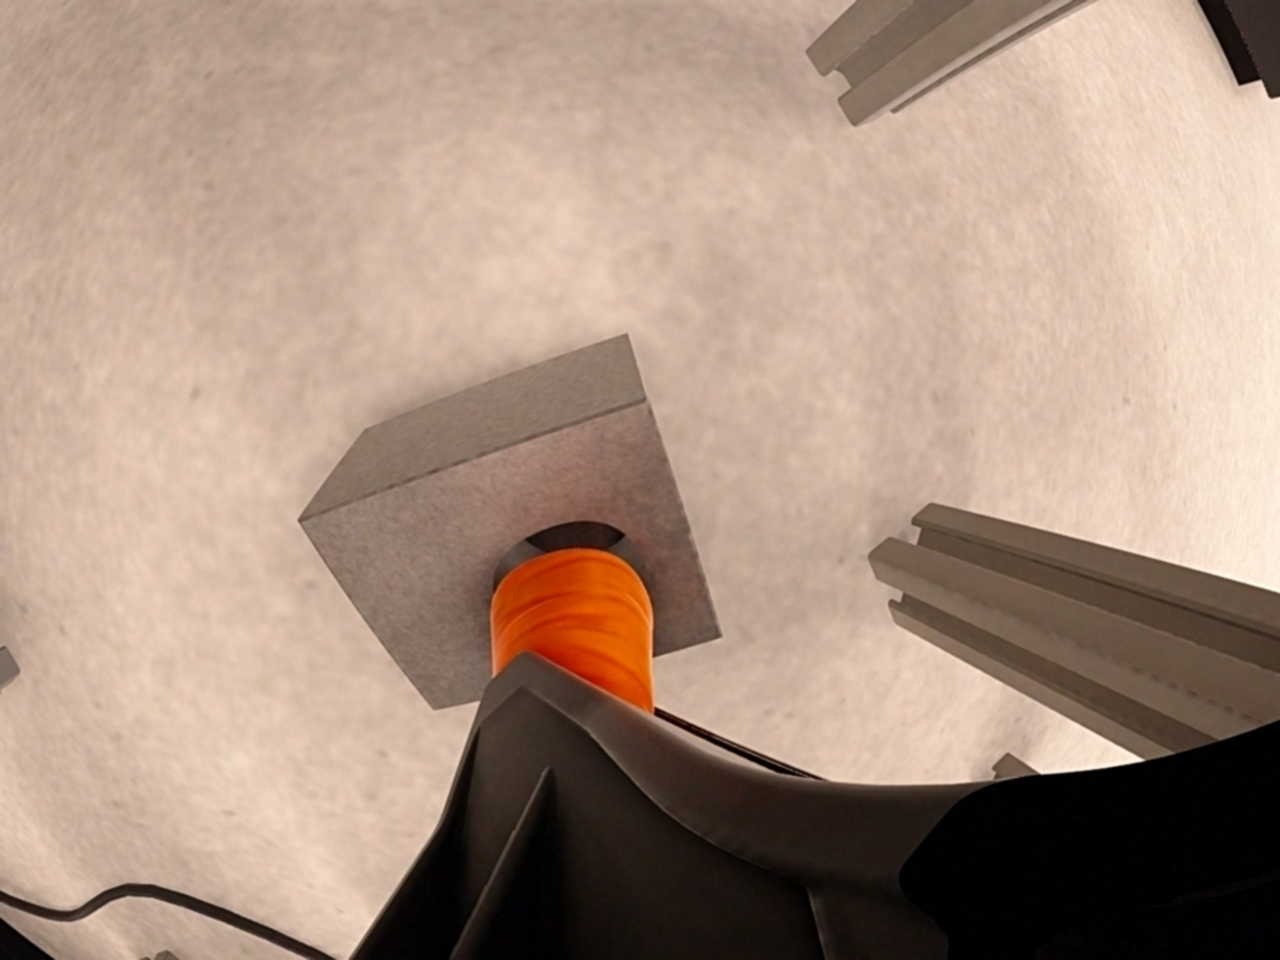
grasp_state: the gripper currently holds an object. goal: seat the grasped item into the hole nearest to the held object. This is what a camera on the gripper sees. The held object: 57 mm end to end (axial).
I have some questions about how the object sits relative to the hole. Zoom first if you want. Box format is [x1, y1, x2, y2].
[440, 460, 750, 770]
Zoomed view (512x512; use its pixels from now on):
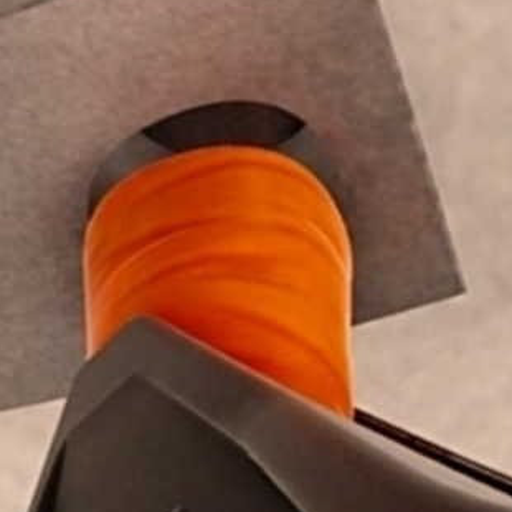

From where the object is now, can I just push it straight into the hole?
Yes. It's lined up and straight, so push it straight in.

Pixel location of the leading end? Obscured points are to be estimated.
(217, 243)

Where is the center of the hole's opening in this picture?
(217, 211)

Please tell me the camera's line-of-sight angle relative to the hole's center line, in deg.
39°

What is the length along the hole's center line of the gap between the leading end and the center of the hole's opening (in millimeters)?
5.8 mm

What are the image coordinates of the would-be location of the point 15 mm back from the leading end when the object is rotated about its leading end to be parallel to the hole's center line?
(217, 333)

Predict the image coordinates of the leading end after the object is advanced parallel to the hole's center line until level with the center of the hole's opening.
(217, 213)

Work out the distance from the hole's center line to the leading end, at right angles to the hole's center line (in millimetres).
0.3 mm
